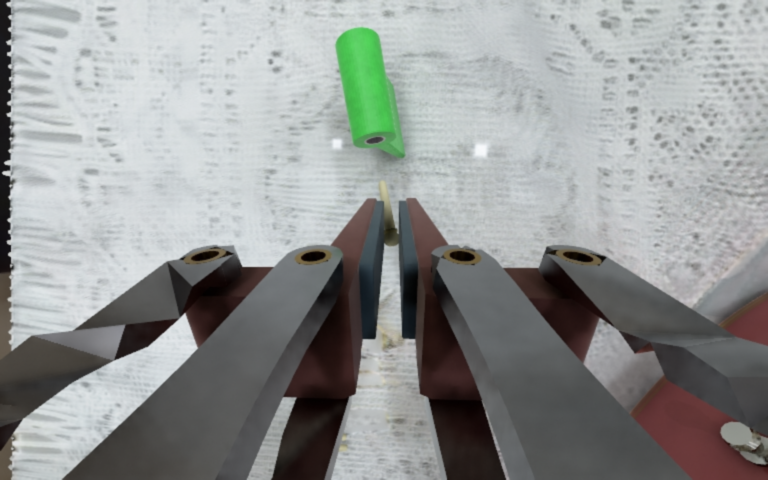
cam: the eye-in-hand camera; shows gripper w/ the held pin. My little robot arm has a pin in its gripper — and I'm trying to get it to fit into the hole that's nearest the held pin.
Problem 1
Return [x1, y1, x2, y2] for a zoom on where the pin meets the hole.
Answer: [310, 100, 460, 250]
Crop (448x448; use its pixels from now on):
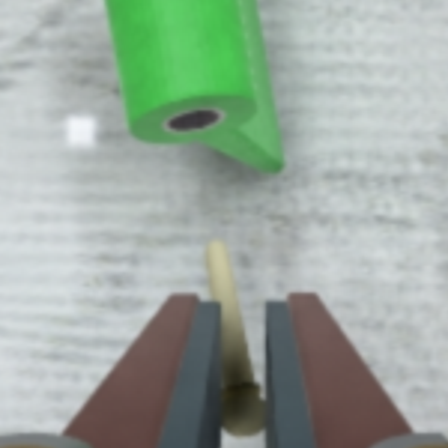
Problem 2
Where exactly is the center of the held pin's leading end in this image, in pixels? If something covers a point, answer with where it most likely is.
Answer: (215, 243)
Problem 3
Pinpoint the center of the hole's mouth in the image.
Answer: (193, 120)
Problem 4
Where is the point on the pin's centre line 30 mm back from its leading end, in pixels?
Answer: (247, 435)
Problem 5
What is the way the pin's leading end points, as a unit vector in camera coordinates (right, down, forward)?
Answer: [-0.16, -0.97, 0.18]
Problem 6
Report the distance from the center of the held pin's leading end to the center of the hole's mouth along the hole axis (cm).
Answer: 1.9 cm
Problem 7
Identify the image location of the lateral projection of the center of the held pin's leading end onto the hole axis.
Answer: (216, 245)
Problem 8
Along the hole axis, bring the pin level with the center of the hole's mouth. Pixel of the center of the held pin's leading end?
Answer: (192, 117)
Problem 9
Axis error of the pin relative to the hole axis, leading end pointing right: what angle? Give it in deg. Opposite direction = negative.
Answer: +1
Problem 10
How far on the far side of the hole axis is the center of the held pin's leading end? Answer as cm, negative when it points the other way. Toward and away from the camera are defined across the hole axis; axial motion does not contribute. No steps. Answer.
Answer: -0.2
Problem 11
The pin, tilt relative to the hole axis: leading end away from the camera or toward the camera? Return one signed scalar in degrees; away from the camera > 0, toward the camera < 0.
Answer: +13
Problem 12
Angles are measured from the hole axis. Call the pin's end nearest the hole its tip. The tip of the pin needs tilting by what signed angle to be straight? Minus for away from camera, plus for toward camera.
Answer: +13°
